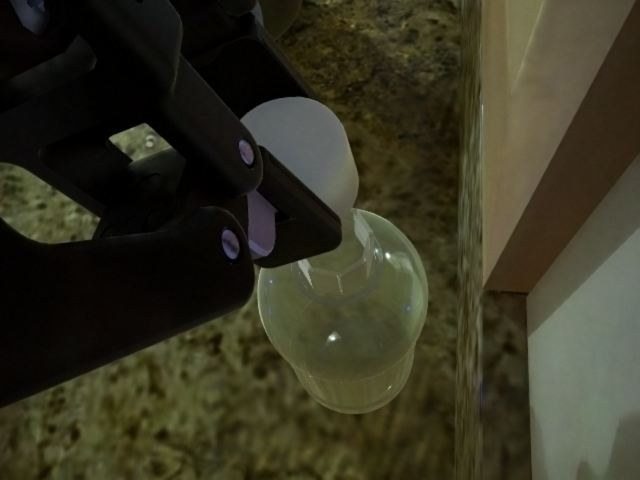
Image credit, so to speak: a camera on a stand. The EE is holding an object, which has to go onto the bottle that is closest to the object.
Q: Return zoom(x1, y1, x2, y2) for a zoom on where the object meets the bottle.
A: zoom(190, 70, 420, 300)
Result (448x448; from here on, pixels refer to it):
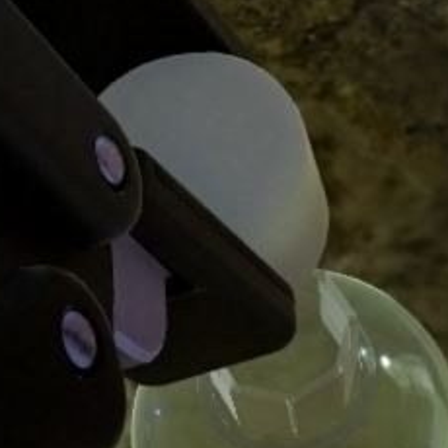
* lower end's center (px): [217, 228]
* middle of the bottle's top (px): [278, 329]
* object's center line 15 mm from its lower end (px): [189, 166]
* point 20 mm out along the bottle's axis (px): [267, 266]
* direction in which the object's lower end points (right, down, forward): [0.19, 0.39, 0.90]
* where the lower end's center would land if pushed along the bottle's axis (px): [237, 307]
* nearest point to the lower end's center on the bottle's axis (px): [264, 253]
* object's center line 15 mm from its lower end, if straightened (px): [201, 165]

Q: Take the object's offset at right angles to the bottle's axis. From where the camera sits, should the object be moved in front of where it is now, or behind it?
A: in front

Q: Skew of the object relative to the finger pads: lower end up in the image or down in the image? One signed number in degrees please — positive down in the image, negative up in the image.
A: -1
